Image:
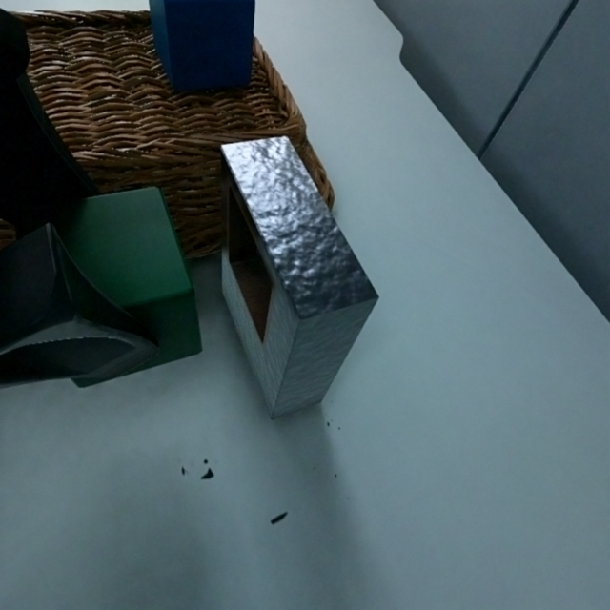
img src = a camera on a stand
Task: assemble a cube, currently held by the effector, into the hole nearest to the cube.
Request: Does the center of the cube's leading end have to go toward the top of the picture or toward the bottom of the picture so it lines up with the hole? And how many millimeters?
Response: down, 4 mm
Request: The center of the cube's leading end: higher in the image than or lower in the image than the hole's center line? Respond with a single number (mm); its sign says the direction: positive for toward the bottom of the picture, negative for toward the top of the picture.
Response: -4
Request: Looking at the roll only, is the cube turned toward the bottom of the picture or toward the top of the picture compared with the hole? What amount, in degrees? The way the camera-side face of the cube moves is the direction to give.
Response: down, 2 deg
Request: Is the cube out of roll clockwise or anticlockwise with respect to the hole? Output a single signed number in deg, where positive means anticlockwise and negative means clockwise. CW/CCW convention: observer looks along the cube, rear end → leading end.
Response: -2
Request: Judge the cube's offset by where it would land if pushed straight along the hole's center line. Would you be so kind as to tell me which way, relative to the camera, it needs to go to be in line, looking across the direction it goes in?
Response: Away from the camera
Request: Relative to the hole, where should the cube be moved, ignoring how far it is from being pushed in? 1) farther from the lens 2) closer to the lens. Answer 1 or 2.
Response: 1
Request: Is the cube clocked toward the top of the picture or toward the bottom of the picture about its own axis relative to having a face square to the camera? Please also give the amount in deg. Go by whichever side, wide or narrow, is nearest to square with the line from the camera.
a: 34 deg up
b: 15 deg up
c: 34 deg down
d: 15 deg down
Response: a
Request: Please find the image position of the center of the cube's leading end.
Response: (183, 274)
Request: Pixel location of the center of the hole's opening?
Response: (247, 269)
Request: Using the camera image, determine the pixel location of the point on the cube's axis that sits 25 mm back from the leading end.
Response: (117, 289)
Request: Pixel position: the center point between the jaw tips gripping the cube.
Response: (119, 293)
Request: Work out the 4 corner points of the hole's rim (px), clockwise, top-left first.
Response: (229, 184), (273, 282), (262, 345), (228, 260)
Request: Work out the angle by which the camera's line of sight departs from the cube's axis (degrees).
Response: 86 deg
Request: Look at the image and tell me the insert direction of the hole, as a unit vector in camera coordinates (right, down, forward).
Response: [0.91, -0.26, 0.33]
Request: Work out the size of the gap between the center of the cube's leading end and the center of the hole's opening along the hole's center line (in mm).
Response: 28 mm
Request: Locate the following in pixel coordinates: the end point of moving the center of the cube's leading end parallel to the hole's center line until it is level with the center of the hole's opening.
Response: (250, 258)
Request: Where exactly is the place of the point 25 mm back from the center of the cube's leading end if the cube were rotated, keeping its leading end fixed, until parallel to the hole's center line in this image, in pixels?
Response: (117, 289)
